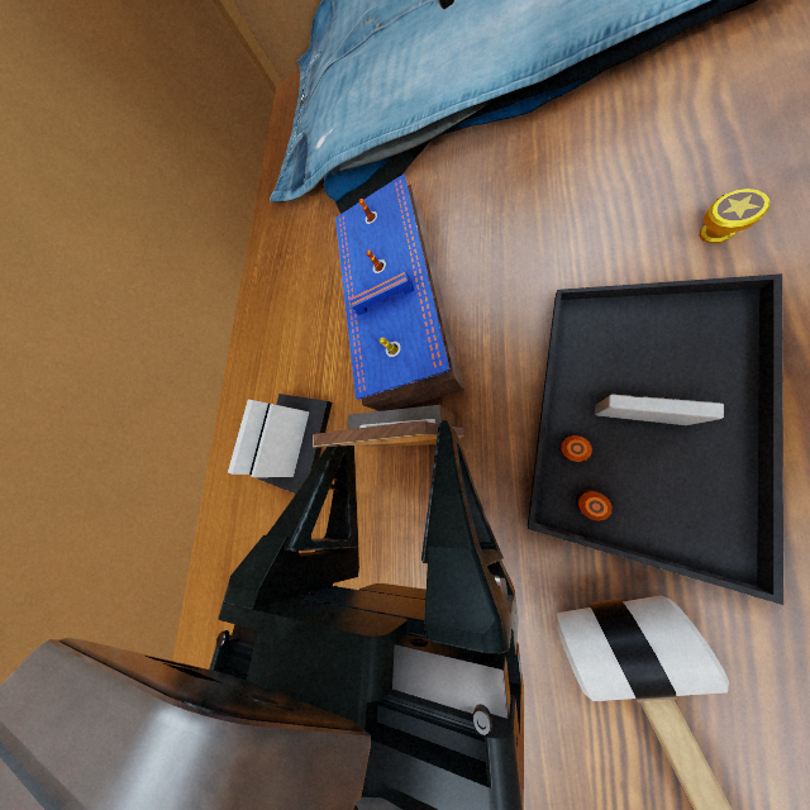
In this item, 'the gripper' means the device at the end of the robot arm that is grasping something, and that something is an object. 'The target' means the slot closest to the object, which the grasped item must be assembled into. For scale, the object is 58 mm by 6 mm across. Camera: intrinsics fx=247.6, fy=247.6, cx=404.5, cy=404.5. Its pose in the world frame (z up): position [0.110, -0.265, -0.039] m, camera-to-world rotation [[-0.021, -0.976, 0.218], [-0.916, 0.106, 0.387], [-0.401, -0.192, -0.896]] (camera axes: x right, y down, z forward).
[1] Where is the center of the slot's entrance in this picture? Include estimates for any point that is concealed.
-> (395, 427)
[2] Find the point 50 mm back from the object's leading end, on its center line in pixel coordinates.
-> (404, 435)
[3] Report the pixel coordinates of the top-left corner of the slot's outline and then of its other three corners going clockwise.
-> (365, 425), (427, 420), (427, 429), (365, 434)
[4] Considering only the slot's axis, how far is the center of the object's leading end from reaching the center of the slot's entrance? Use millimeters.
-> 2.3 mm
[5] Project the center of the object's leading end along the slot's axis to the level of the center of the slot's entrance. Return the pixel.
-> (429, 436)
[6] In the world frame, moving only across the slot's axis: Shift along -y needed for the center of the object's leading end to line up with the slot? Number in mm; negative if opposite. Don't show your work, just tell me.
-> -30.9
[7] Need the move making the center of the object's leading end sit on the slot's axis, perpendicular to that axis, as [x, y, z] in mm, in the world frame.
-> [9.7, 30.9, 0.0]
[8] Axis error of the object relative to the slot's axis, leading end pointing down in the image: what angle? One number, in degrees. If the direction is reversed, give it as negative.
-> -3.7
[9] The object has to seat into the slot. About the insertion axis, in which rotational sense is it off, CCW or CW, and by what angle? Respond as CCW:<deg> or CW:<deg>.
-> CCW:2.4
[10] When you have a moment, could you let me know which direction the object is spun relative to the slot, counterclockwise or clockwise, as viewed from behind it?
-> Counterclockwise
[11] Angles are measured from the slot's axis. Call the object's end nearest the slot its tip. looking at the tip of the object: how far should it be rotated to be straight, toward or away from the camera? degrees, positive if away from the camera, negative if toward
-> -2.2°
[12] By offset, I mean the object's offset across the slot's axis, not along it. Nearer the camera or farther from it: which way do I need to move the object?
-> Farther from it.
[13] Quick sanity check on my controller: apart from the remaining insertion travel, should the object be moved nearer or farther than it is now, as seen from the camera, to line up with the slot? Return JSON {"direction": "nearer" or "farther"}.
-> {"direction": "farther"}
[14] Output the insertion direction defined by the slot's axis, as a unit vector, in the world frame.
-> [0.00, 0.00, -1.00]
